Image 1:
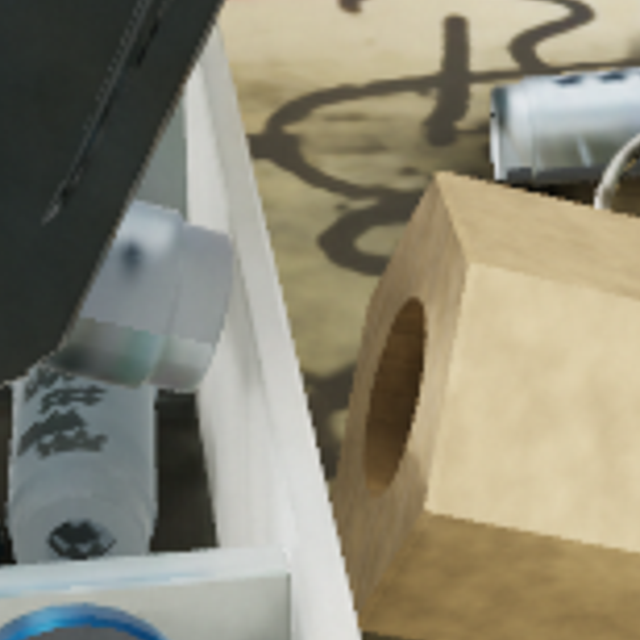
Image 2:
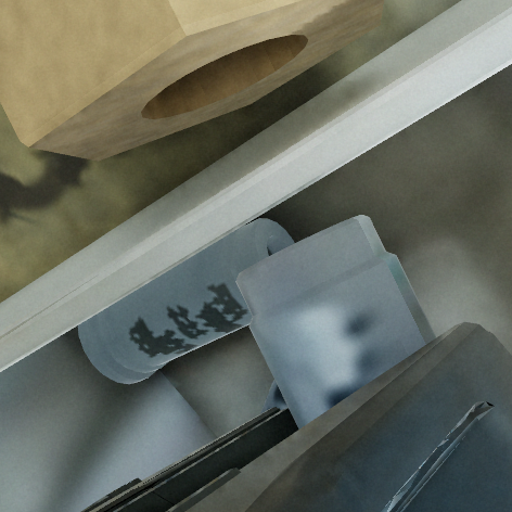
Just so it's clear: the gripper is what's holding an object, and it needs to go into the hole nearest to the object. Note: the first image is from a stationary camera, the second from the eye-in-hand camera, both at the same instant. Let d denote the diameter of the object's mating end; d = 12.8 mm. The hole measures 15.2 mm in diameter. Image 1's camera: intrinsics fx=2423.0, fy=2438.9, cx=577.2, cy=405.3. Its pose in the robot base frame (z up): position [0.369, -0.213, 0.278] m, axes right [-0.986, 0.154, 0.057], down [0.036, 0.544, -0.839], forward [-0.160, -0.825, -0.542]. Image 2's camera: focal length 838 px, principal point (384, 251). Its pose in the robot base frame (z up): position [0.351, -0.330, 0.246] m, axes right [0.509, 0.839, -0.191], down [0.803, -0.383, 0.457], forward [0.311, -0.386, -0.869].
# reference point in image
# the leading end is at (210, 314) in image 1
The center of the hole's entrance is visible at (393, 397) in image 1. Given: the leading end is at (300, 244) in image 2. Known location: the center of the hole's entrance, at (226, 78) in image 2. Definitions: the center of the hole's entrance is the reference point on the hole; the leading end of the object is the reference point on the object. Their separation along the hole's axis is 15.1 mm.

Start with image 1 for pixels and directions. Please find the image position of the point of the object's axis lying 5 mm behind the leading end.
(141, 297)
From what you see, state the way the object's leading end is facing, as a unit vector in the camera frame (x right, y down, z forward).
[0.91, 0.23, 0.35]
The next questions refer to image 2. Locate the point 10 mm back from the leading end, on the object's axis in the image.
(356, 359)
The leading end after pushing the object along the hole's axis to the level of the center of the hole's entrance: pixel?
(214, 69)
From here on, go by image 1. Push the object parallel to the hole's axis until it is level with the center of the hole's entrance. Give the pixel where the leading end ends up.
(414, 358)
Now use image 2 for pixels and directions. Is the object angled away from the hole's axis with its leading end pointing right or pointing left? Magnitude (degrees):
0.2 degrees right
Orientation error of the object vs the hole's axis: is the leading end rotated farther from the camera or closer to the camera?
Farther
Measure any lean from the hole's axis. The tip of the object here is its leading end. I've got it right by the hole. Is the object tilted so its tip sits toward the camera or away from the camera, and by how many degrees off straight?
Tip away from the camera, 3.4°
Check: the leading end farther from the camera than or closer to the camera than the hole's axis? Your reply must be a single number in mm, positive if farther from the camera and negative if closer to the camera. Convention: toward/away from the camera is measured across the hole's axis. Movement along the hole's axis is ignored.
-4.9
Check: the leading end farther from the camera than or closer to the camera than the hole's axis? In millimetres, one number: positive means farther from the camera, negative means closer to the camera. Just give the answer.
-4.9
